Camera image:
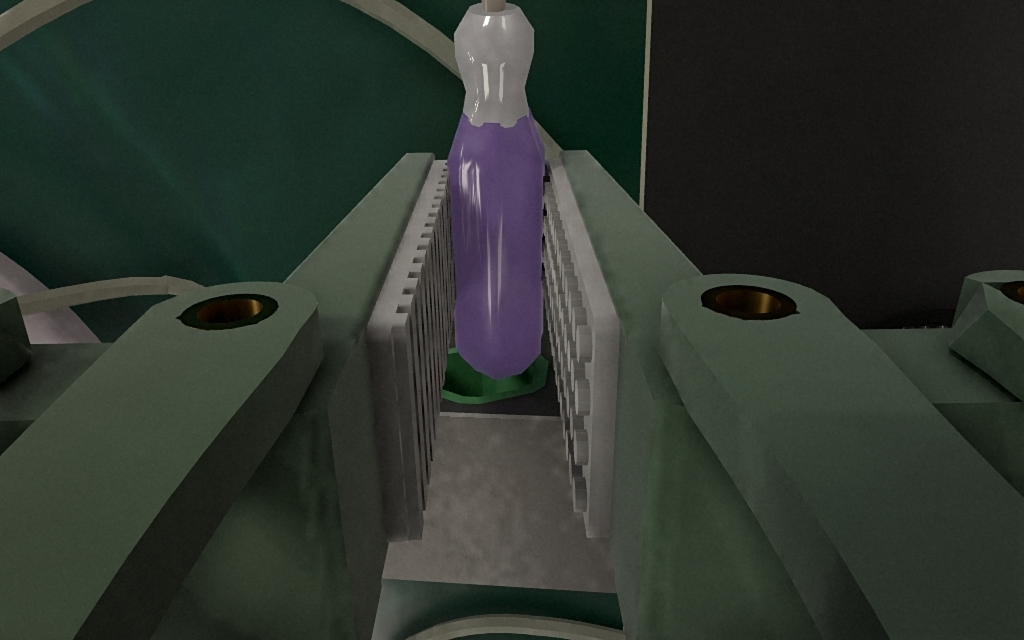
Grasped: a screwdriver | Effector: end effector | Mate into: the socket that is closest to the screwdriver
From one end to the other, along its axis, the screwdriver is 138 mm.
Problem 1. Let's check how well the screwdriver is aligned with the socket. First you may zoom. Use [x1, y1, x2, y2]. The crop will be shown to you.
[270, 60, 670, 460]
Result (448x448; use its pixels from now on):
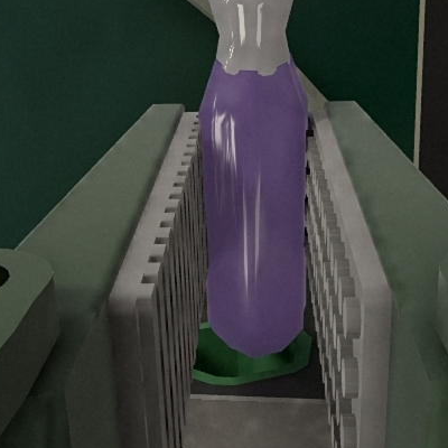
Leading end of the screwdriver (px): [258, 336]
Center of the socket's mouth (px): [235, 348]
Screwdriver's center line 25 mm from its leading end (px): [255, 207]
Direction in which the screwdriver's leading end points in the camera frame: [0.00, 0.79, 0.61]
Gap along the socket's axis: 2 mm
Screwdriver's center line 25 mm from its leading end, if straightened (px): [254, 188]
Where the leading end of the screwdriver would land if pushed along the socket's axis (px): [258, 349]
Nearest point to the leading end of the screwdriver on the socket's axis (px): [235, 334]
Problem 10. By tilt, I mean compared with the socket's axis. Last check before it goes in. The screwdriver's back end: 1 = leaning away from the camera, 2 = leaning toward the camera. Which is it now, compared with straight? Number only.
2
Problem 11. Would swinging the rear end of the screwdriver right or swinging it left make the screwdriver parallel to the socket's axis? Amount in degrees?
0 deg
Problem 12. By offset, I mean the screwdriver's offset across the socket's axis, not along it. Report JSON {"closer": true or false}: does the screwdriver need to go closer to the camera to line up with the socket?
{"closer": false}
